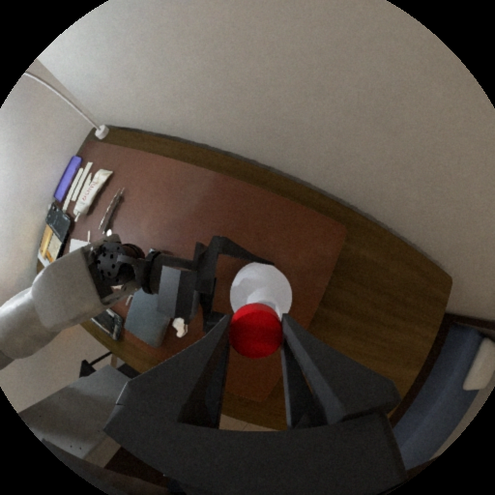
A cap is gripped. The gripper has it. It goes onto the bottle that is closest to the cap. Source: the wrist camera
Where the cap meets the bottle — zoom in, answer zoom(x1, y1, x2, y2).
zoom(210, 270, 310, 370)
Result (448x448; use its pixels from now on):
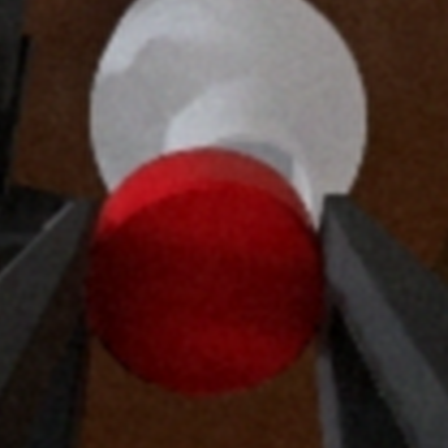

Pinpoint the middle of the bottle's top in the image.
[247, 203]

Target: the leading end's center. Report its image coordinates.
[204, 251]

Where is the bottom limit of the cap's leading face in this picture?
[203, 347]

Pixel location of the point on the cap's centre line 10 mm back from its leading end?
[206, 279]

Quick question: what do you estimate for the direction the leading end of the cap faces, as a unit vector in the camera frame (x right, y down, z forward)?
[0.02, 0.03, 1.00]

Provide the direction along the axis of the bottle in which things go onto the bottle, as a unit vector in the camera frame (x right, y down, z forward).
[0.03, 0.09, 1.00]

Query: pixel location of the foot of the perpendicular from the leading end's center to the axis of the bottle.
[257, 249]

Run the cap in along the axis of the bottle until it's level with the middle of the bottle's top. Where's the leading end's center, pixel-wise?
[203, 204]

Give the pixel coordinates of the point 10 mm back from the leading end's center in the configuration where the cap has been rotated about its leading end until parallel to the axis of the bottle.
[205, 274]

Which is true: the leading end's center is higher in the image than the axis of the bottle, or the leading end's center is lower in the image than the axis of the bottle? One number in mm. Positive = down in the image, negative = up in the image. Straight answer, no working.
0.3

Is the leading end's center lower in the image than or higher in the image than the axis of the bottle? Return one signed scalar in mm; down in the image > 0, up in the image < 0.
0.3
